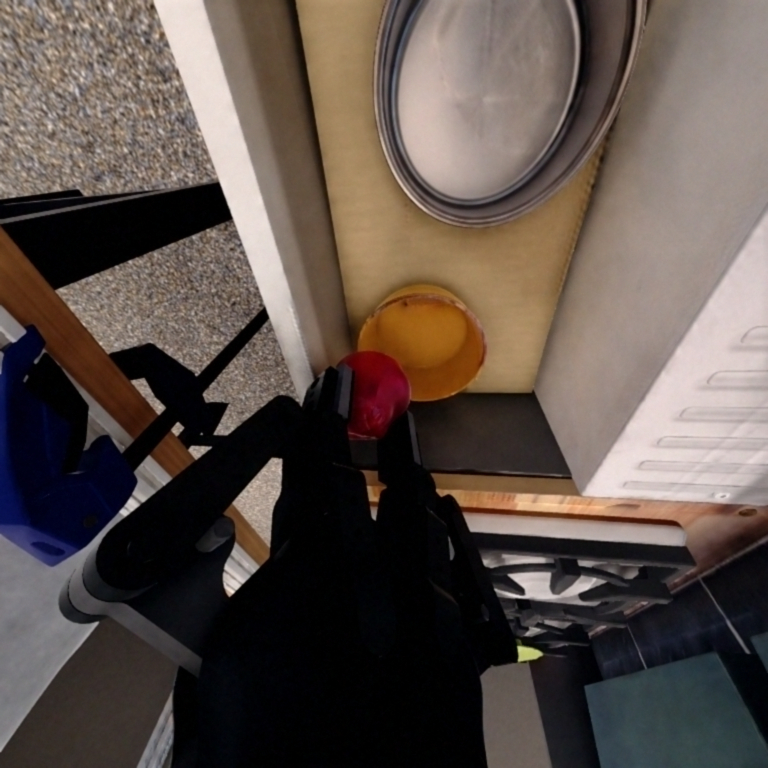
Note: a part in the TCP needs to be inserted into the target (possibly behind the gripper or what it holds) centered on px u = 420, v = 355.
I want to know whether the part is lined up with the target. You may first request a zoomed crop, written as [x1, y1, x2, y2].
[220, 180, 530, 490]
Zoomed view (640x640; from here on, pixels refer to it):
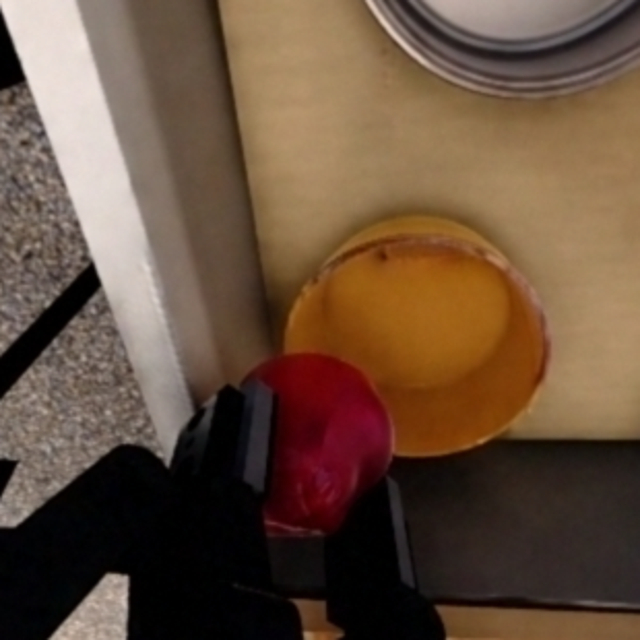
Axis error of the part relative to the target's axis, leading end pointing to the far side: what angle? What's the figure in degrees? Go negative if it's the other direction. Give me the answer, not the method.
5
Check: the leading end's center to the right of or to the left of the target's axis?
Left
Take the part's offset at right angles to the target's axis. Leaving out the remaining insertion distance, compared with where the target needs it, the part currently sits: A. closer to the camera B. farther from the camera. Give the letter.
B
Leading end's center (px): (310, 415)
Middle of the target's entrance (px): (414, 362)
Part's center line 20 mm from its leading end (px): (299, 459)
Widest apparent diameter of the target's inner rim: 254 px
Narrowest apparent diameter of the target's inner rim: 211 px
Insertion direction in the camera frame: [0.11, -0.64, 0.76]
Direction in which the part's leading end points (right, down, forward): [0.11, -0.57, 0.82]
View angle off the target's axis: 34°
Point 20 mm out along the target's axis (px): (413, 401)
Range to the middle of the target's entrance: 18.7 cm
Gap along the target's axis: 27.0 mm
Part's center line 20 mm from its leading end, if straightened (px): (299, 464)
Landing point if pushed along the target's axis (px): (322, 362)
